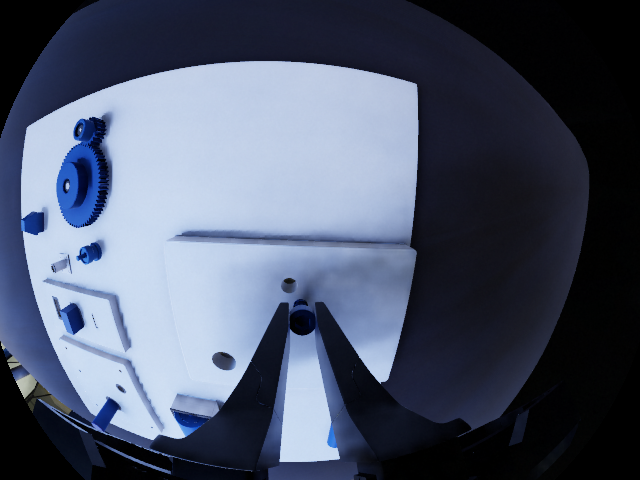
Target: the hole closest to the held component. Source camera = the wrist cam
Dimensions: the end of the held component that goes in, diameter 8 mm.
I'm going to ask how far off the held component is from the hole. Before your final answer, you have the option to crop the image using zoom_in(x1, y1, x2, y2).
zoom_in(240, 260, 340, 360)
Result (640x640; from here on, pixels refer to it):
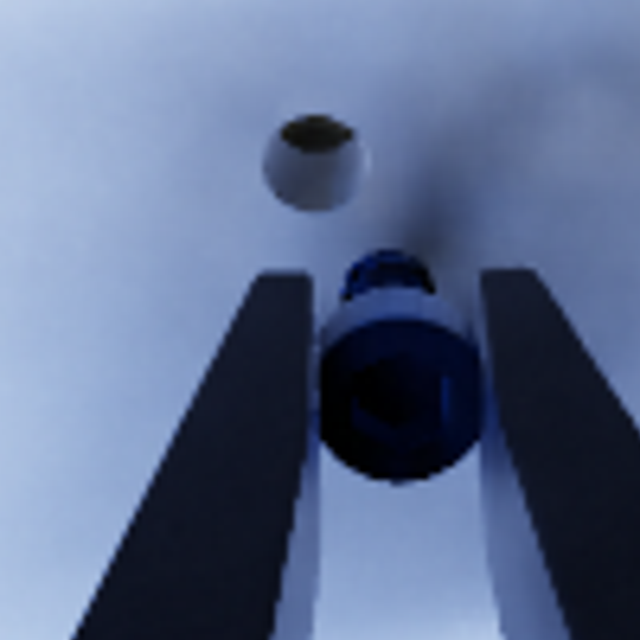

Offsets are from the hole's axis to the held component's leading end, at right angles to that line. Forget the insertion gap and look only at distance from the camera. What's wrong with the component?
Too far from the camera.

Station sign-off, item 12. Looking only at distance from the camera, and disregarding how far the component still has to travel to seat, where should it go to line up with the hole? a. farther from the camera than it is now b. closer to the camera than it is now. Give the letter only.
b

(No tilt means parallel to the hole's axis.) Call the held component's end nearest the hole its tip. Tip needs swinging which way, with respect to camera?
Toward the camera.

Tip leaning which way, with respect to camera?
Away from the camera.
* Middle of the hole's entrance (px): (316, 165)
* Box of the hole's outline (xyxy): [263, 117, 367, 212]
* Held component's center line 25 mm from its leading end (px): (398, 387)
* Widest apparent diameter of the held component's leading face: 94 px
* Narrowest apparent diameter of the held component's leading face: 88 px
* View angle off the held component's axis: 16°
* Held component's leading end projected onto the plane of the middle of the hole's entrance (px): (386, 274)
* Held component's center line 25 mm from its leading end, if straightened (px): (404, 449)
